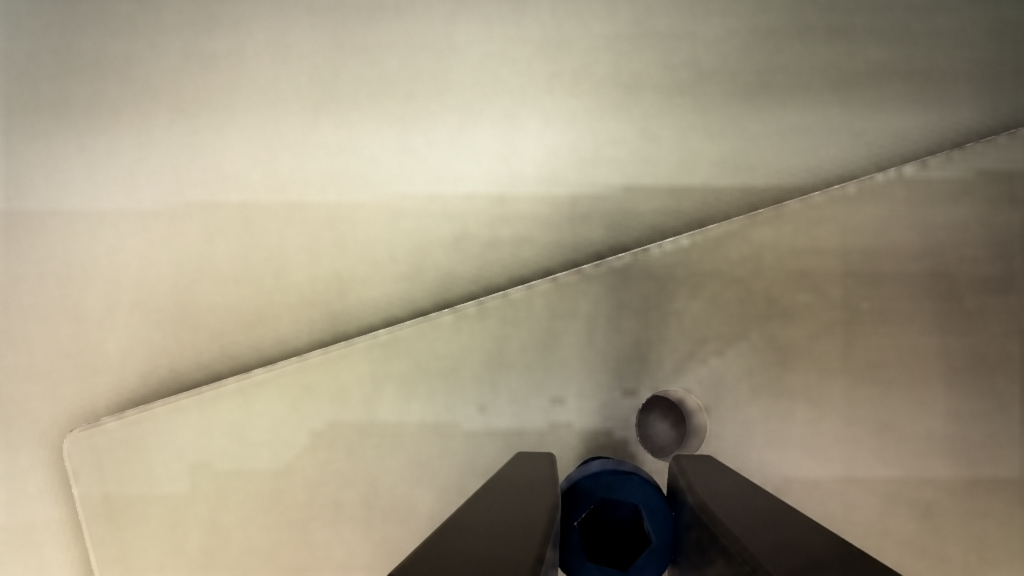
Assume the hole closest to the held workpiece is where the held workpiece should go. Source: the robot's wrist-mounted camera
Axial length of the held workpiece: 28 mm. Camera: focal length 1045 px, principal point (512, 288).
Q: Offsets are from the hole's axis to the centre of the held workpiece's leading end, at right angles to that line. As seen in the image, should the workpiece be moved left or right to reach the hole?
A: Right
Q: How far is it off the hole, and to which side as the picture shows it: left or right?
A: 9.3 mm to the left
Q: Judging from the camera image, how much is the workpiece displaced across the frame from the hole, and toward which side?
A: 9.3 mm toward the left
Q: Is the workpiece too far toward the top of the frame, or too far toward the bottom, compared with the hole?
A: Too far toward the bottom
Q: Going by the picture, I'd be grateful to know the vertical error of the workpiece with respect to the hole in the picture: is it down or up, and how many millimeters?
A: Down, 7.8 mm
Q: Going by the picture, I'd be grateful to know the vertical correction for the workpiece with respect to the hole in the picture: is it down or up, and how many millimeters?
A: Up, 7.8 mm
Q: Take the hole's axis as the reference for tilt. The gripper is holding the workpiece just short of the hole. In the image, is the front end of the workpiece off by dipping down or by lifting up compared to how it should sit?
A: up
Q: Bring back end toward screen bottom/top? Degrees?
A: Toward screen top, 6°
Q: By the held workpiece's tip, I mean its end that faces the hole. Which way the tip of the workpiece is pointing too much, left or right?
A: It points too much to the right.
